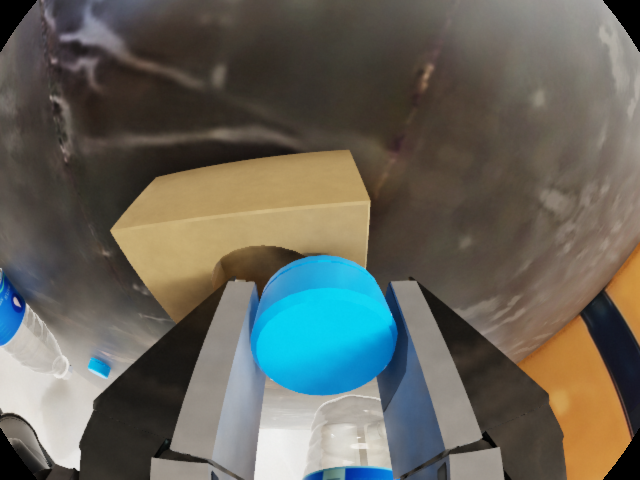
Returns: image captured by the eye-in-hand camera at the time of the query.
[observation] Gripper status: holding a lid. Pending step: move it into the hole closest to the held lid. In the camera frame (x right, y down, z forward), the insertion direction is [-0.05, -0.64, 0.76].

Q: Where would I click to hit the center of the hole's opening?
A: (269, 290)

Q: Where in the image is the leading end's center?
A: (321, 311)

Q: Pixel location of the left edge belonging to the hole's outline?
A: (212, 286)

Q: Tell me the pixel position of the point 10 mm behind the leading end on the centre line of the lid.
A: (324, 338)

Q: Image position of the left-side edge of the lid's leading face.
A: (260, 307)

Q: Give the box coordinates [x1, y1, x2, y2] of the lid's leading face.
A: [260, 254, 381, 353]

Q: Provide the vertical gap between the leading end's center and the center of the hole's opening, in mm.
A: 7.2

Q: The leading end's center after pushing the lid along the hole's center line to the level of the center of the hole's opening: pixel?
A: (320, 288)

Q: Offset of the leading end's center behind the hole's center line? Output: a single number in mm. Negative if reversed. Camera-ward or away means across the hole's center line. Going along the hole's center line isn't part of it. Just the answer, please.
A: -1.5

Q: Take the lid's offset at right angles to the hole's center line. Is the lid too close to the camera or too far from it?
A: Too close

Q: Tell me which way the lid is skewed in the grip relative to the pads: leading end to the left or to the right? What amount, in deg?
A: 1° left

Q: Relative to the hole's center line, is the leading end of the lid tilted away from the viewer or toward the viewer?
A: away

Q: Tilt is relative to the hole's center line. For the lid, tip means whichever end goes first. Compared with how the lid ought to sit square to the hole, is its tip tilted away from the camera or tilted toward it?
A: Away from the camera

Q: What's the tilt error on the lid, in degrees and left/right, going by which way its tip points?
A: 2° right

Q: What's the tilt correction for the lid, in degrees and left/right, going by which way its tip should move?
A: 2° left
